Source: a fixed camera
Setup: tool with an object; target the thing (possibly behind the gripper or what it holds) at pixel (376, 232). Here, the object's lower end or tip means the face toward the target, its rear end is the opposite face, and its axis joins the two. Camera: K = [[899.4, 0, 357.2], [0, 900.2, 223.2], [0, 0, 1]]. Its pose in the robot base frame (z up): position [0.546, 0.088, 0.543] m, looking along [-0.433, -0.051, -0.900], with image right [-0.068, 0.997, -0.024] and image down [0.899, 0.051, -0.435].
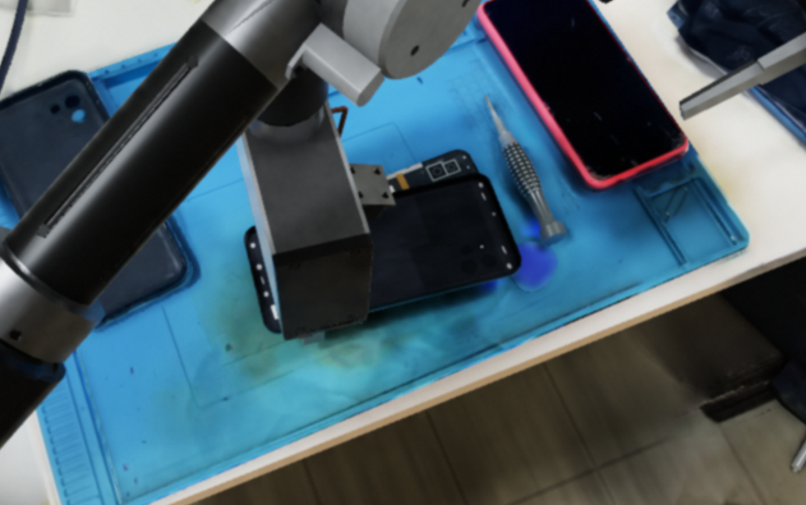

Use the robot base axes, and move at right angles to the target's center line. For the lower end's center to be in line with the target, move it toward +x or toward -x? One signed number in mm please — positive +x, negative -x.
-19.9
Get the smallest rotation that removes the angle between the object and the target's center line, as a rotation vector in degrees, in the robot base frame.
[0, 4, 0]
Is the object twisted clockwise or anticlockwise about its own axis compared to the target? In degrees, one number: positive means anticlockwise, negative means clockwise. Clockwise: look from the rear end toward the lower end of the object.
-7
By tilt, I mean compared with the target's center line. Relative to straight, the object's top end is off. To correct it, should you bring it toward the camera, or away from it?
toward
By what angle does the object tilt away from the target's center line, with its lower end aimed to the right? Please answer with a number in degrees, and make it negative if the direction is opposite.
-1
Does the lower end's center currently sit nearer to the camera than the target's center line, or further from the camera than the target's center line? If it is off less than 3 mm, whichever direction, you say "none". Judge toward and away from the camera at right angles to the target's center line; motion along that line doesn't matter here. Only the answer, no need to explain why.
nearer
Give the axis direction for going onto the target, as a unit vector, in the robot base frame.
[0.00, 0.00, -1.00]
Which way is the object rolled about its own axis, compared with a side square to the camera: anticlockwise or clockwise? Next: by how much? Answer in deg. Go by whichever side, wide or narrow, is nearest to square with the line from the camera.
anticlockwise, 17°
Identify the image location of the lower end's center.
(381, 254)
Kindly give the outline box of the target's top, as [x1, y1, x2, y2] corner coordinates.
[240, 144, 514, 329]
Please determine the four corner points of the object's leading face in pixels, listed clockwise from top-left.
(247, 237), (482, 180), (519, 272), (270, 335)
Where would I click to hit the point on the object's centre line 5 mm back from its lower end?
(381, 251)
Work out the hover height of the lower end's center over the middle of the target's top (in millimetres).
9.7 mm
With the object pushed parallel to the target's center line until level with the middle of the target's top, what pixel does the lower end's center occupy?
(381, 260)
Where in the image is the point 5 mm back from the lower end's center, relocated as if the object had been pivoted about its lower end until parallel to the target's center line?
(381, 251)
